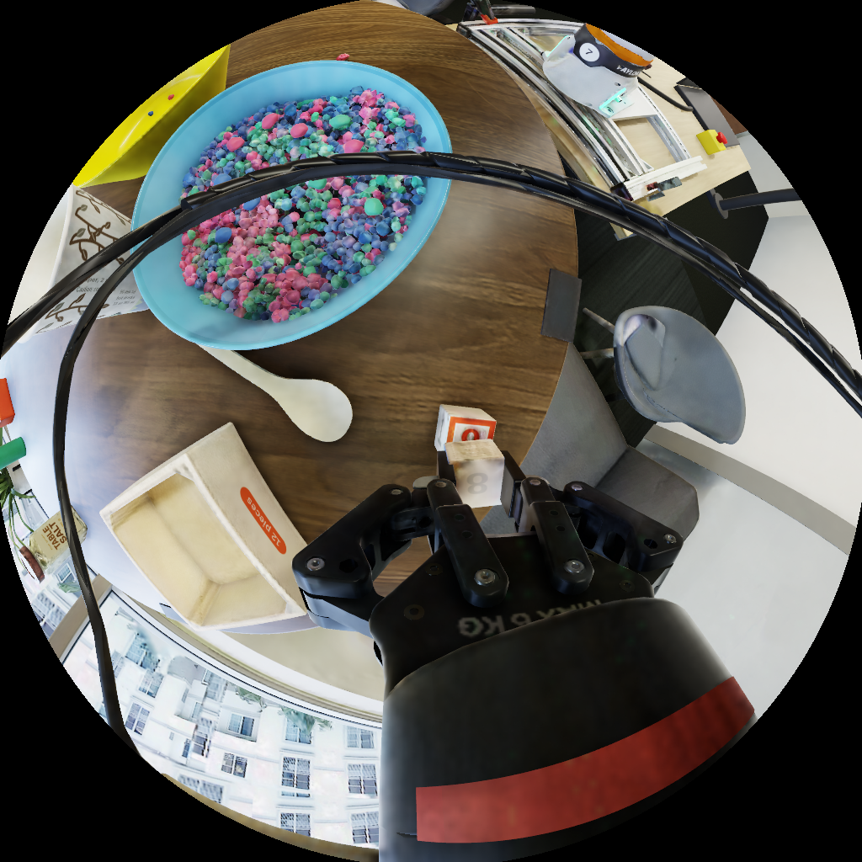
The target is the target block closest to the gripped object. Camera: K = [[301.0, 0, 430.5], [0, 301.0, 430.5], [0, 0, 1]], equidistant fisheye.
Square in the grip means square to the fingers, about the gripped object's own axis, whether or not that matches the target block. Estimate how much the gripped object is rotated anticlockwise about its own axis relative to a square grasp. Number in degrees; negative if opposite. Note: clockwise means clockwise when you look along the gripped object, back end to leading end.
5.2

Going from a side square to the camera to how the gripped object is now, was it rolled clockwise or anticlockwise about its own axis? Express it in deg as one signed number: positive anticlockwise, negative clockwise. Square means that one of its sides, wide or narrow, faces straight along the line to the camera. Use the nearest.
-17.3

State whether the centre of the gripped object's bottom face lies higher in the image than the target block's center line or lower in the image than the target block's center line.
Lower

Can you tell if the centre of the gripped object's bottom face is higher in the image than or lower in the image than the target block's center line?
Lower

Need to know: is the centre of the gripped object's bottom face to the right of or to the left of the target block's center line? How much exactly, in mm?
Left, 1.2 mm

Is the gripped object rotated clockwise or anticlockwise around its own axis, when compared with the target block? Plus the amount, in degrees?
Anticlockwise, 12.1°

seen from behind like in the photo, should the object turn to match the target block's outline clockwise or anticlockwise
clockwise

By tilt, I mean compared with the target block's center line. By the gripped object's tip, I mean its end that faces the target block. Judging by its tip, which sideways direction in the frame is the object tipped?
Right

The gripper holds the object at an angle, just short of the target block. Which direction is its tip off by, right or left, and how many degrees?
Right, 6.2 degrees
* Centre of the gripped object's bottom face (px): (468, 462)
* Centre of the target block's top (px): (469, 441)
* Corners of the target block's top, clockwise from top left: (449, 415), (497, 420), (488, 466), (442, 463)
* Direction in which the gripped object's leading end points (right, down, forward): [-0.04, -0.32, 0.95]
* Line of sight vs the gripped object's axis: 26.1°
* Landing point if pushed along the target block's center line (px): (467, 460)
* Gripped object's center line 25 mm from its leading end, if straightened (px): (480, 481)
